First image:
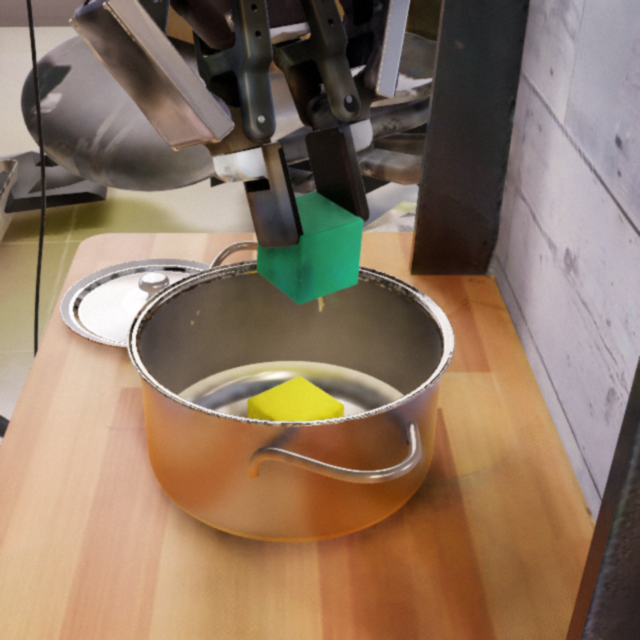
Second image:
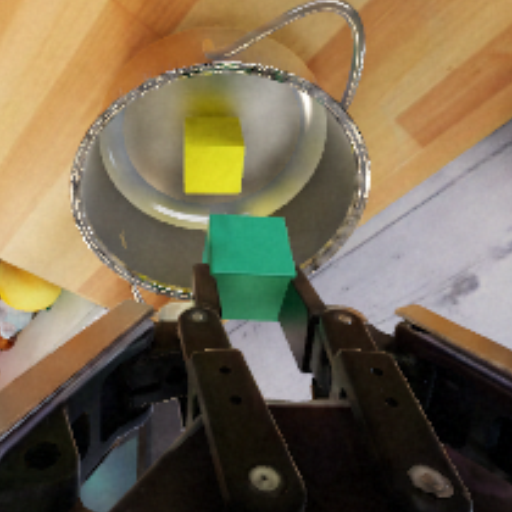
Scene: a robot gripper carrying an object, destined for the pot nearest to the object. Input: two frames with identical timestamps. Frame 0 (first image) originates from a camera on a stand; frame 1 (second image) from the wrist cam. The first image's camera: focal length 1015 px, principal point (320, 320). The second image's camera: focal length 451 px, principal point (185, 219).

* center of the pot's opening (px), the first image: (291, 331)
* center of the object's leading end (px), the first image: (306, 278)
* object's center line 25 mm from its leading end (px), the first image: (310, 222)
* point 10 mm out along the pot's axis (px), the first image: (291, 309)
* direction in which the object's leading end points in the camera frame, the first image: [-0.06, 0.83, 0.55]
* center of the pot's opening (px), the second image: (218, 206)
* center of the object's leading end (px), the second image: (240, 239)
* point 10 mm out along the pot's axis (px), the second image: (219, 221)
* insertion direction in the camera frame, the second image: [-0.01, -0.65, 0.76]
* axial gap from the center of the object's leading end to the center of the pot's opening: 21 mm
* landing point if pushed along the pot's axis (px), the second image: (235, 206)
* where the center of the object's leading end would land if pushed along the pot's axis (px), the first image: (306, 325)
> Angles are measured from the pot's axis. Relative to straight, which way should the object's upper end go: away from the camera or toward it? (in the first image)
Its upper end should go away from the camera.
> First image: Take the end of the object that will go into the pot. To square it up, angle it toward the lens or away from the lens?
Toward the lens
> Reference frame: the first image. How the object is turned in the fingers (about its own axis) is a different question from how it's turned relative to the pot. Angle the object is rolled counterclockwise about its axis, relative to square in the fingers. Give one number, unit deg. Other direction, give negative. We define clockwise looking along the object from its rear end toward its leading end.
-2
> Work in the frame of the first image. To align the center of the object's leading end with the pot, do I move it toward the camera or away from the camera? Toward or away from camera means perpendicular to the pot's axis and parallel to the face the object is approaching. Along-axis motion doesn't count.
toward
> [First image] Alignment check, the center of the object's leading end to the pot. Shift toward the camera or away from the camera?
toward
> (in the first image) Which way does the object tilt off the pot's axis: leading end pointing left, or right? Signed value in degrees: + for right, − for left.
-2
